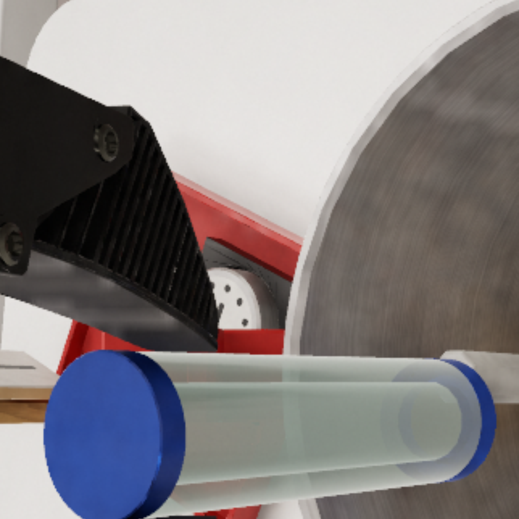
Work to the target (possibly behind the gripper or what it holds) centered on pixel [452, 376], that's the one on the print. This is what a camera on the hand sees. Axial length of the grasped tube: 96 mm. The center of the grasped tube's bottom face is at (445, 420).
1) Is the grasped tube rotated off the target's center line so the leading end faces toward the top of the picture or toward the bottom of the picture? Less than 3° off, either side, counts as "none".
none

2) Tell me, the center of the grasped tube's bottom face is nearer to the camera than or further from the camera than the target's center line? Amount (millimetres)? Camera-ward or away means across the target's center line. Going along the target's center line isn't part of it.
Further, 1 mm

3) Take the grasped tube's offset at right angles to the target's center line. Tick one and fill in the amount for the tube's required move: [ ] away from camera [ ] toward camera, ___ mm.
Toward camera, 1 mm

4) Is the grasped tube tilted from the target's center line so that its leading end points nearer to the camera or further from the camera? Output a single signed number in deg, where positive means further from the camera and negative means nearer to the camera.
1
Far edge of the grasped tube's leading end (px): (395, 419)
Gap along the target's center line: 1 mm
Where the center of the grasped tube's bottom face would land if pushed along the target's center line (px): (448, 420)
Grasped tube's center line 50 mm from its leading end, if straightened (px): (293, 422)
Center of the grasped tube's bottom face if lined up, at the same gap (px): (449, 376)
